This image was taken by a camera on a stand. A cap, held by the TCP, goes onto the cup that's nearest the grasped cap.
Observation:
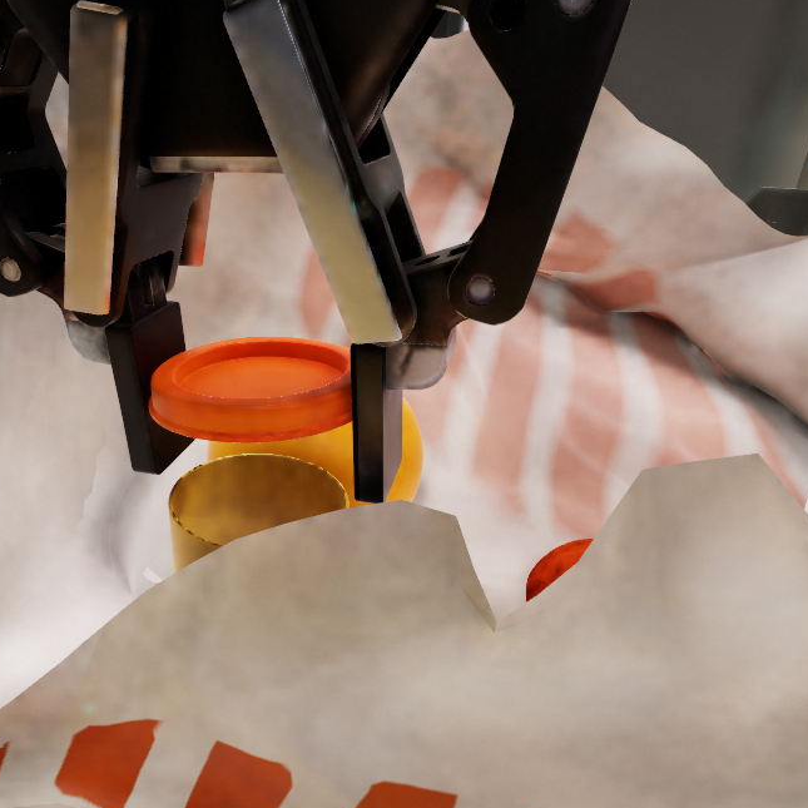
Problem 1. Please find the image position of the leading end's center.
(264, 397)

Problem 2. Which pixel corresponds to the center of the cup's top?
(260, 496)

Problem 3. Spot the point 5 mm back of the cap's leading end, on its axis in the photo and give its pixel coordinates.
(262, 377)

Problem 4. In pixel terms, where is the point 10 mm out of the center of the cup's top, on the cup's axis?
(261, 462)

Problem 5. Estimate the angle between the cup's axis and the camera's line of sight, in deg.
57

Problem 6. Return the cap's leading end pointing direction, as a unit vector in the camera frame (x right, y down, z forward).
[0.04, 0.93, 0.36]

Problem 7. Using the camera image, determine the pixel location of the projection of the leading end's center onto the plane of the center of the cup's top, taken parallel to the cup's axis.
(262, 498)

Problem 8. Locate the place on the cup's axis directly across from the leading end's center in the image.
(262, 395)

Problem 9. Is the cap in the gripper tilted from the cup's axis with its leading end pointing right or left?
right

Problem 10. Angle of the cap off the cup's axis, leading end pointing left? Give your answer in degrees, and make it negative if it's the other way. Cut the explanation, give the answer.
-6

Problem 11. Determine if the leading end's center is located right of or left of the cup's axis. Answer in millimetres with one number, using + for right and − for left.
0.5

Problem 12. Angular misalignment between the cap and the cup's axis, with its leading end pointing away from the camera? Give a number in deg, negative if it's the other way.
-4
